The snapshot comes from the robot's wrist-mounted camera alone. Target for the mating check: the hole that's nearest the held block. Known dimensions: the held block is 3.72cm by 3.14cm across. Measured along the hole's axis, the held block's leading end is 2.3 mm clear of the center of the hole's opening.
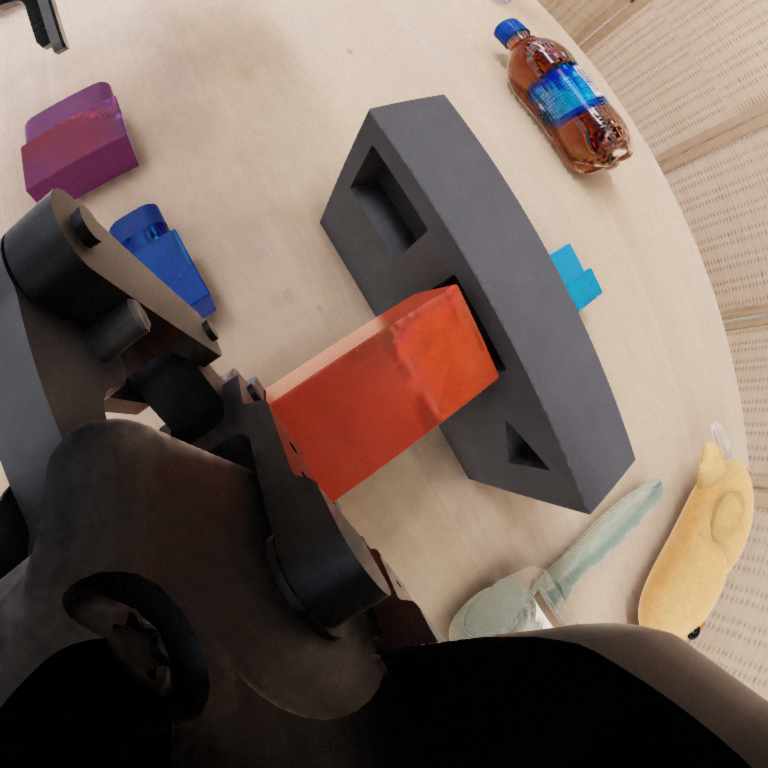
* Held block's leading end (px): [457, 331]
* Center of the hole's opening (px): [458, 330]
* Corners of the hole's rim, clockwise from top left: [416, 297], [454, 274], [506, 370], [461, 376]
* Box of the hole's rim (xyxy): [416, 274, 506, 376]
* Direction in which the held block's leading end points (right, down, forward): [0.80, -0.55, 0.25]
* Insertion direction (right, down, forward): [0.80, -0.52, 0.30]
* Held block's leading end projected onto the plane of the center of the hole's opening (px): [461, 328]

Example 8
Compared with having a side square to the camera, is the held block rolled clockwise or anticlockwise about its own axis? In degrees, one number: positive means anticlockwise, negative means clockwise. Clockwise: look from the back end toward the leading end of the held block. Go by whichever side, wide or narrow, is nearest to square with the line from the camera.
-17

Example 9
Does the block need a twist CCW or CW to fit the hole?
It needs a 9° twist CCW.

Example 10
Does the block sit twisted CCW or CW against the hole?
It sits twisted 9° CW.

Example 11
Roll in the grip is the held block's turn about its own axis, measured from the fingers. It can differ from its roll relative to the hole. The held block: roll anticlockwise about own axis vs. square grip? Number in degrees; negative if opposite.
1

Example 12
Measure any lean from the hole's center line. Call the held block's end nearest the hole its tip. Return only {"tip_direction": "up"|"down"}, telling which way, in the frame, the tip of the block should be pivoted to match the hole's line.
{"tip_direction": "down"}

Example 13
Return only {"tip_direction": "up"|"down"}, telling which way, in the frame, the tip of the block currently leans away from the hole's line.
{"tip_direction": "up"}

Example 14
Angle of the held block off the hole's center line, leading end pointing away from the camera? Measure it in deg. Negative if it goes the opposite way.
-3
